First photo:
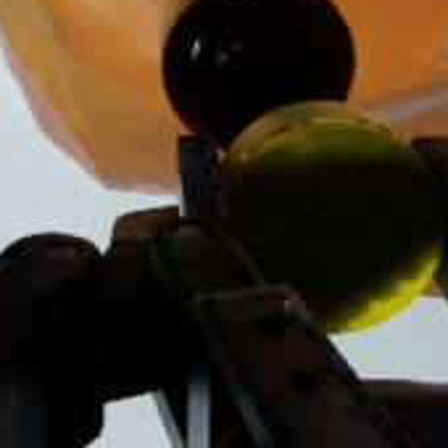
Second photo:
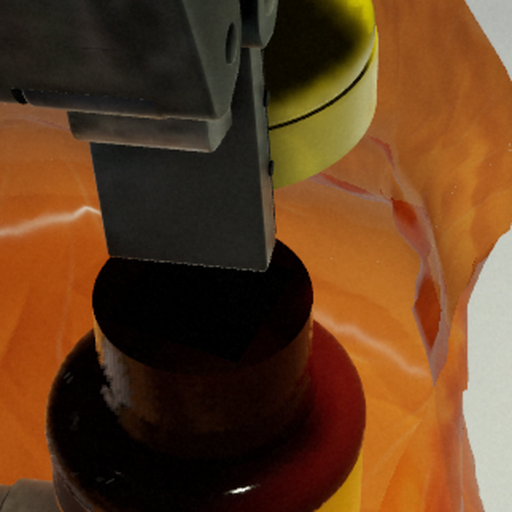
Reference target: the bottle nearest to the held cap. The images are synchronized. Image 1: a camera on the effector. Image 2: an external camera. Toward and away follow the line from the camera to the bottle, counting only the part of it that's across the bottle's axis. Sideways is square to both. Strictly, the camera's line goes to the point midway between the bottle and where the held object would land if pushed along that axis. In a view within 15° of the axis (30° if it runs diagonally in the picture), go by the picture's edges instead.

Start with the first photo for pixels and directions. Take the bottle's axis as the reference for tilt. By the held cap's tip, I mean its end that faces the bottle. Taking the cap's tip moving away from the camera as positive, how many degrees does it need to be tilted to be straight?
-4°
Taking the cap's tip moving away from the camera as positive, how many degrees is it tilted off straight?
4°
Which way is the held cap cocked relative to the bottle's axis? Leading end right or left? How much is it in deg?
left, 1°
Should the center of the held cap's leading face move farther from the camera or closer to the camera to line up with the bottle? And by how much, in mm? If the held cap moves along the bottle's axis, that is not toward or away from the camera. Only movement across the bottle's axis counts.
closer, 4.8 mm
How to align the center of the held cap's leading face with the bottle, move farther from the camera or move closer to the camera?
closer
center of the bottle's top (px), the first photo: [274, 105]
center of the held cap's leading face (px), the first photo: [315, 199]
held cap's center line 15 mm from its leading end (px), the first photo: [334, 238]
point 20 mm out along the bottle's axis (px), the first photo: [289, 143]
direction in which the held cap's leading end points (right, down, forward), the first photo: [0.00, -0.24, 0.97]
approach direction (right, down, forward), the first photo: [0.00, -0.30, 0.95]
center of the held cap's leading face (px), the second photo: [230, 99]
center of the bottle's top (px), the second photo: [203, 294]
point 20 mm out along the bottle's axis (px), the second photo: [199, 194]
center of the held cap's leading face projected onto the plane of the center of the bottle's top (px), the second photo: [234, 286]
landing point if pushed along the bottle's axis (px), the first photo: [283, 121]
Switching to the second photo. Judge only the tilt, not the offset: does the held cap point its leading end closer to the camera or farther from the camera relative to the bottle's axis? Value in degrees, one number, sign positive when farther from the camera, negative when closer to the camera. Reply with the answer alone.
-1
